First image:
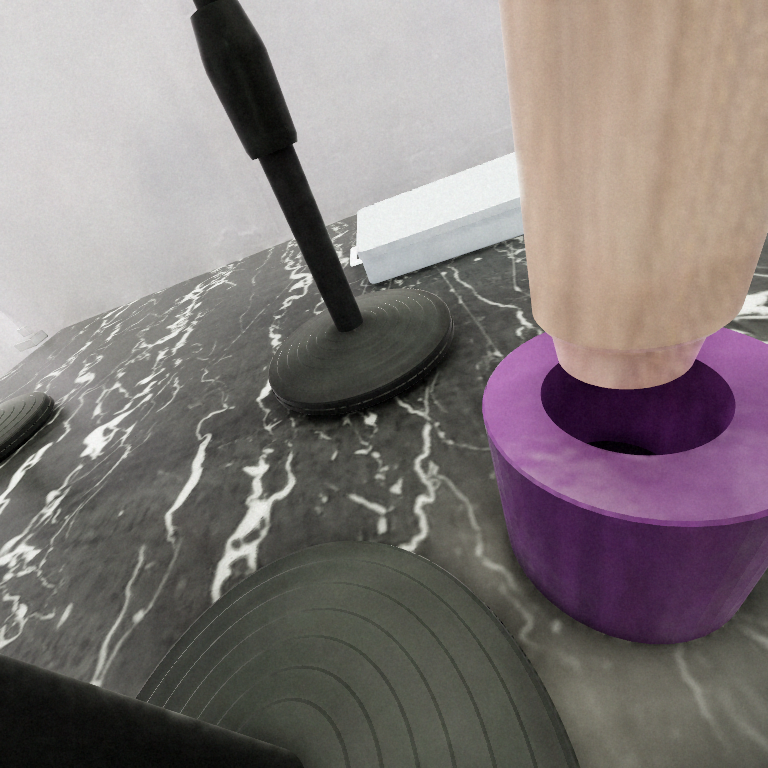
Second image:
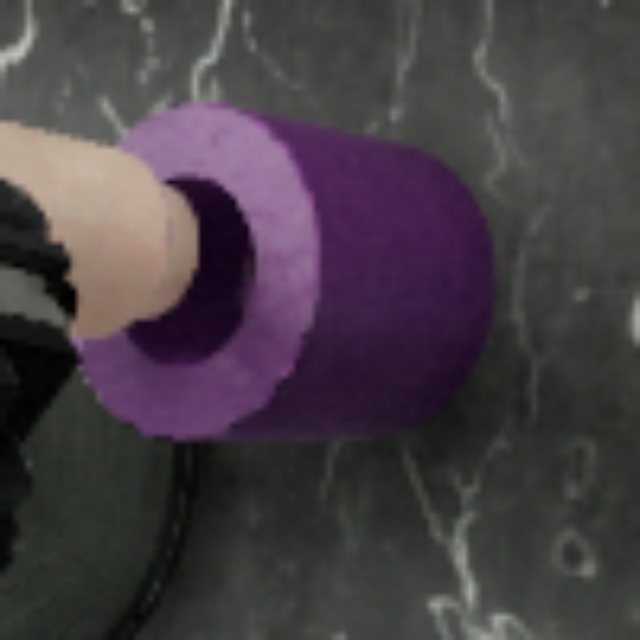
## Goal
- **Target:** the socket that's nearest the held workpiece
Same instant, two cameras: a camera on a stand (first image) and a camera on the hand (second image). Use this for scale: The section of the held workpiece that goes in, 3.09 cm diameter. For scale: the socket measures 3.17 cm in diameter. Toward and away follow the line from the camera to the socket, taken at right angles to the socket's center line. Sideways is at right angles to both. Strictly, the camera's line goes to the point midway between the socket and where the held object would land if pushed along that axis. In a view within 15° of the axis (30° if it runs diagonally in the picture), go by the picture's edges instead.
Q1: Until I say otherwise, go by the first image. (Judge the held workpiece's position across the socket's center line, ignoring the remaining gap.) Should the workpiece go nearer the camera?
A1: Yes

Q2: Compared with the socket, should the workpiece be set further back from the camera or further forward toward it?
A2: Further forward

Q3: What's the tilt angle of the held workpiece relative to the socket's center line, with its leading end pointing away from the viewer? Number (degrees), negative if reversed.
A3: -1.0

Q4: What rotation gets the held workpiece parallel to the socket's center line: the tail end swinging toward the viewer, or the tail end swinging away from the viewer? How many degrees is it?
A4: toward, 1.0°

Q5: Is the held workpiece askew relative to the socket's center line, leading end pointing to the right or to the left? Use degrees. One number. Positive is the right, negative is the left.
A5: 0.5

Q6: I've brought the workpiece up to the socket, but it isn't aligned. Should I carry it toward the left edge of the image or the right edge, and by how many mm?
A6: The right edge, 2 mm

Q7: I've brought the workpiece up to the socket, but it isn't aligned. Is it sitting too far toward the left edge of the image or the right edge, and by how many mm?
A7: The left edge, 2 mm
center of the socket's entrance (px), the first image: (627, 391)
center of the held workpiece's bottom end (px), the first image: (620, 355)
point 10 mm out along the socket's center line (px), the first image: (631, 351)
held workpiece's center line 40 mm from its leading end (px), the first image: (640, 108)
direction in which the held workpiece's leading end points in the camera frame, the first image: [0.31, 0.76, 0.58]
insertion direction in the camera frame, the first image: [0.31, 0.75, 0.59]
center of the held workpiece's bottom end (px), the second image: (151, 250)
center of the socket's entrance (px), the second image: (181, 270)
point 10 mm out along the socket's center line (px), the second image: (139, 266)
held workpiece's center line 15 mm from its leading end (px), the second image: (85, 240)
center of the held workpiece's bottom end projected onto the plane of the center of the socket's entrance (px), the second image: (182, 254)
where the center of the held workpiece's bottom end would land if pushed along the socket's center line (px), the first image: (617, 384)
